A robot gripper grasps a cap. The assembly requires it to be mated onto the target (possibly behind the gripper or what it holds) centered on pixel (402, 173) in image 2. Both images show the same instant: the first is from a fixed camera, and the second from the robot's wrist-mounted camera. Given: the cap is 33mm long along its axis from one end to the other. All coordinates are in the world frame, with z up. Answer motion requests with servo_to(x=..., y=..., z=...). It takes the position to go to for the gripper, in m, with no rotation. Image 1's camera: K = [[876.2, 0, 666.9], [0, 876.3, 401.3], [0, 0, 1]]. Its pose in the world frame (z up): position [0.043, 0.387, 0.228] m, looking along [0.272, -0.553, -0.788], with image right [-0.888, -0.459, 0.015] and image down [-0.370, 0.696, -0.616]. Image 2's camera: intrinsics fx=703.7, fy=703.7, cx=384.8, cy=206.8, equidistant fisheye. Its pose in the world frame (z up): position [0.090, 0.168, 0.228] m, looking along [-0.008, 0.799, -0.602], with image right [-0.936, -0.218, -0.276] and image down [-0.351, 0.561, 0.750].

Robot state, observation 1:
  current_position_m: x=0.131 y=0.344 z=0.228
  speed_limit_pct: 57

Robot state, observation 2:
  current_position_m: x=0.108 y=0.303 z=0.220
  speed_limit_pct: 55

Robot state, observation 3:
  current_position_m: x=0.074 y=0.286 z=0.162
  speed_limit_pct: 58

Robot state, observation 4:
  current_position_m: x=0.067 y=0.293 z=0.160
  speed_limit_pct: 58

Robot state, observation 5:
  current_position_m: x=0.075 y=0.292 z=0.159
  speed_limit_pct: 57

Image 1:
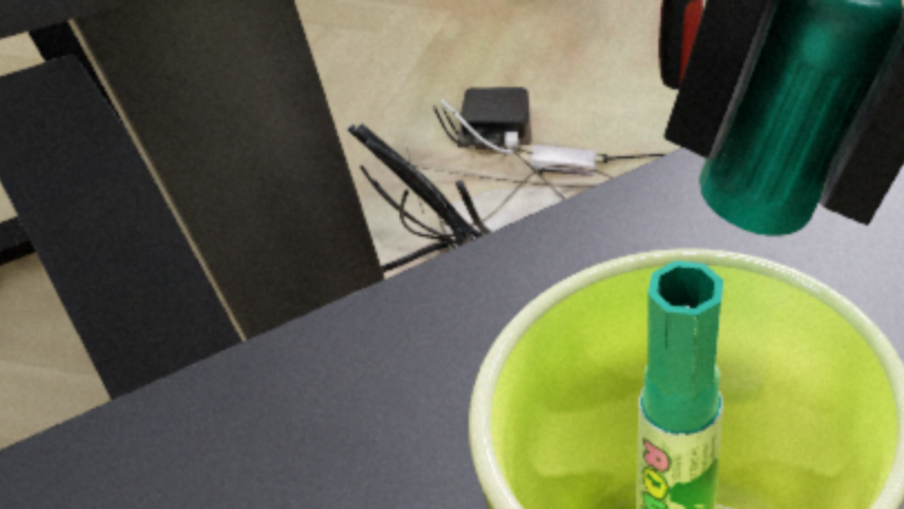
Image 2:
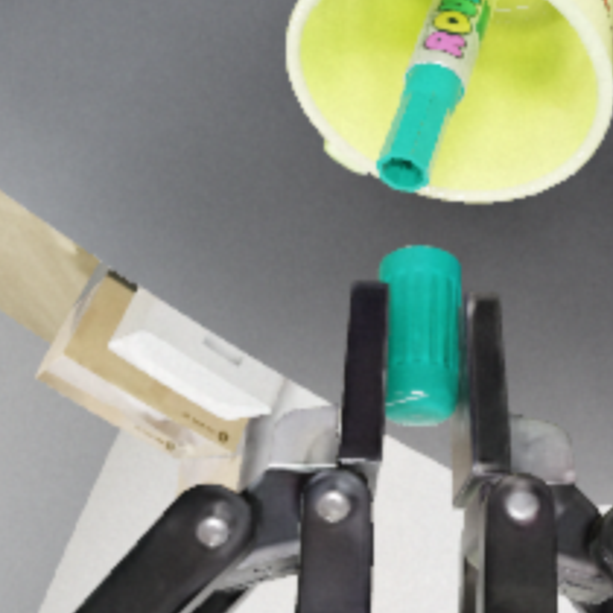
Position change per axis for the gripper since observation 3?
x=0.001 y=0.006 z=-0.003

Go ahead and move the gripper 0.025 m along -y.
servo_to(x=0.075, y=0.267, z=0.159)

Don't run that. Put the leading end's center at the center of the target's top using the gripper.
servo_to(x=0.085, y=0.292, z=0.136)
